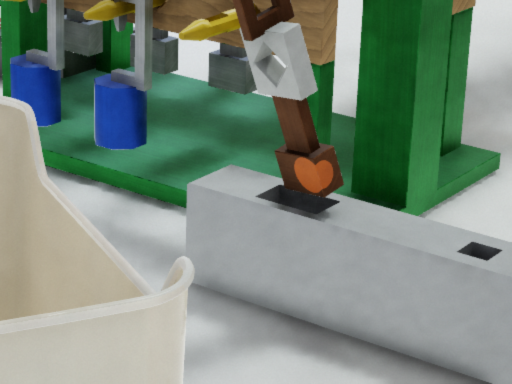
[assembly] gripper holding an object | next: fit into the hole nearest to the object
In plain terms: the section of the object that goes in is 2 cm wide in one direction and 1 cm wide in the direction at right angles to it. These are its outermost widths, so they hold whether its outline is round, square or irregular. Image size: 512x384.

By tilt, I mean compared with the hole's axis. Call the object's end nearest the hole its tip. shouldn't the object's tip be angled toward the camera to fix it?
yes
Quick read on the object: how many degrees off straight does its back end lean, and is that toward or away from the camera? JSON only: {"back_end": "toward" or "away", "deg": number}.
{"back_end": "toward", "deg": 5}
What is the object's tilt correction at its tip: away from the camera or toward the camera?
The tip needs 5° toward the camera.
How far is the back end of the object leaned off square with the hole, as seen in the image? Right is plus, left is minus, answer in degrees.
-17°
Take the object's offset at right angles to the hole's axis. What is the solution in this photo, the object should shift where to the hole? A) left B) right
A
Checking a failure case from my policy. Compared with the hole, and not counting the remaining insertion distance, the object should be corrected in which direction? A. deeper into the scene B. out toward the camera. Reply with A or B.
A
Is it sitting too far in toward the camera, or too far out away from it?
Too far in toward the camera
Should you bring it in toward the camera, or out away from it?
Out away from it
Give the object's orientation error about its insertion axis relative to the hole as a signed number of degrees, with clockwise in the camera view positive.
13°
